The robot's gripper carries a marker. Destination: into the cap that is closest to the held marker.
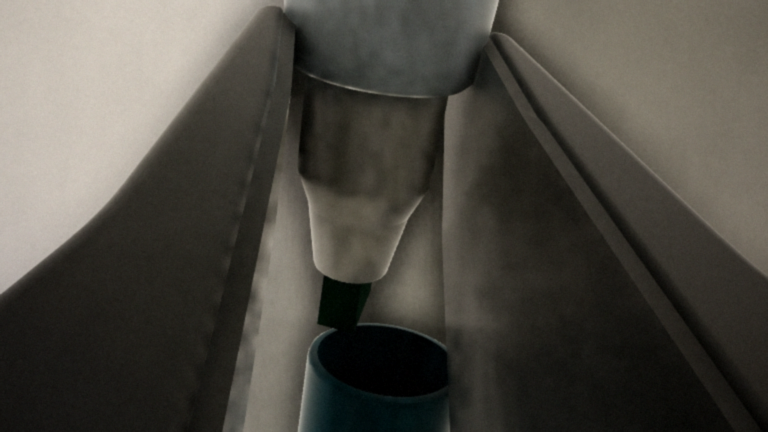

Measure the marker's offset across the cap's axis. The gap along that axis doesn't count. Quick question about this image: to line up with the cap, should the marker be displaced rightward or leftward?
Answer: It should be displaced rightward.
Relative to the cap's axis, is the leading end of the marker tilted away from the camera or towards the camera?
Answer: Away
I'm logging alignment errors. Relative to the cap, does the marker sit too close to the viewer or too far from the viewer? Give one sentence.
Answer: It sits too far from the viewer.
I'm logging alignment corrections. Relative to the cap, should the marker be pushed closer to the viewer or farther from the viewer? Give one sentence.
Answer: It should be pushed closer to the viewer.
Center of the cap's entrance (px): (386,358)
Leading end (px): (340,321)
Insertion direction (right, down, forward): [-0.14, 0.93, 0.35]
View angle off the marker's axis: 60 degrees
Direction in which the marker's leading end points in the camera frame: [-0.15, 0.91, 0.39]
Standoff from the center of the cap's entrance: 2 mm
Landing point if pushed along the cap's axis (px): (337,341)
